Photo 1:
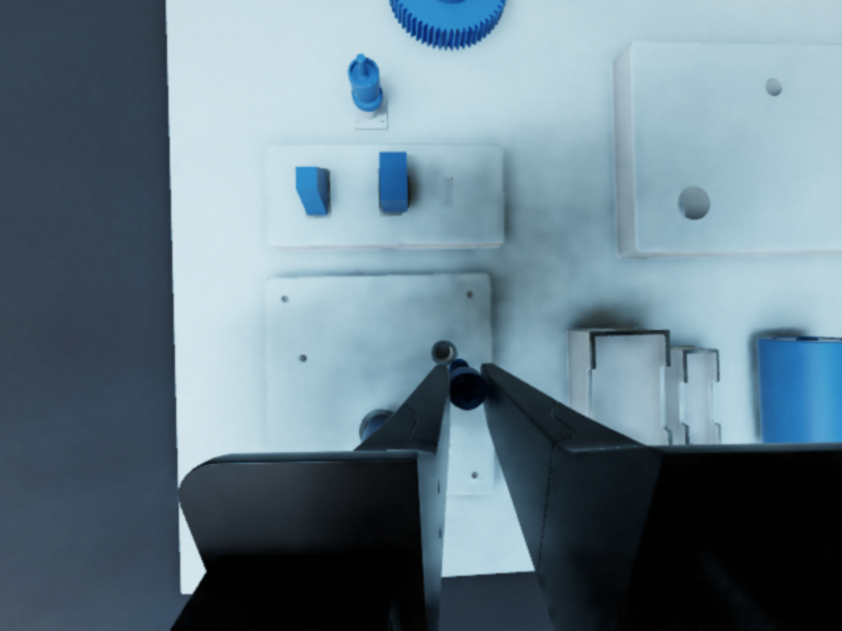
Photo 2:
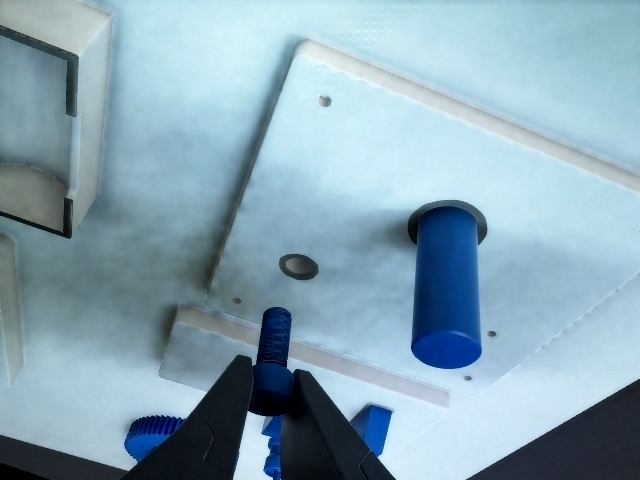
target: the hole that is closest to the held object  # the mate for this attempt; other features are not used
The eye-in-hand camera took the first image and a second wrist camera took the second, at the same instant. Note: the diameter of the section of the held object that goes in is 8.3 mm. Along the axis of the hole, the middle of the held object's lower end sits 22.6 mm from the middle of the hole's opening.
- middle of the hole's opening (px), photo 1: (444, 353)
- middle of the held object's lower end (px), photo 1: (458, 368)
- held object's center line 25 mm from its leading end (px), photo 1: (466, 388)
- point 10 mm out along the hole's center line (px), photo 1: (446, 355)
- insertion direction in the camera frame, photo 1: [-0.05, 0.00, 1.00]
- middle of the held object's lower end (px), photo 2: (277, 316)
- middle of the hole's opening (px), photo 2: (298, 267)
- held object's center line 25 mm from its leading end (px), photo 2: (267, 392)
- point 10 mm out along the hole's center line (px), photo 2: (292, 291)
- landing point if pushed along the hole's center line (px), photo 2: (292, 257)
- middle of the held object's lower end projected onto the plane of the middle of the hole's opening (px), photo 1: (451, 360)

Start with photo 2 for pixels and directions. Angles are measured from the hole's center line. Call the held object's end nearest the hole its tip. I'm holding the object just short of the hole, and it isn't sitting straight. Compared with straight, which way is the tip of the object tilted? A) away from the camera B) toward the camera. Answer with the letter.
A

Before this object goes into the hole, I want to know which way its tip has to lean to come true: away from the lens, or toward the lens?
Toward the lens

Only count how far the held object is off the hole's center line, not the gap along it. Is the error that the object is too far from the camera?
No

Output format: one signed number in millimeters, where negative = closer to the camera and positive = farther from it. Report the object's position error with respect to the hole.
-4

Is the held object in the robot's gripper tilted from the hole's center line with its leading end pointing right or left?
left

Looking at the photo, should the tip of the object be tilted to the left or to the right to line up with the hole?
To the right.

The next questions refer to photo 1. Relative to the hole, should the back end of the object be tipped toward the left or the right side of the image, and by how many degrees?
Toward the right side, 4 degrees

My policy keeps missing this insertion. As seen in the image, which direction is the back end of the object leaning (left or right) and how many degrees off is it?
Left, 4 degrees
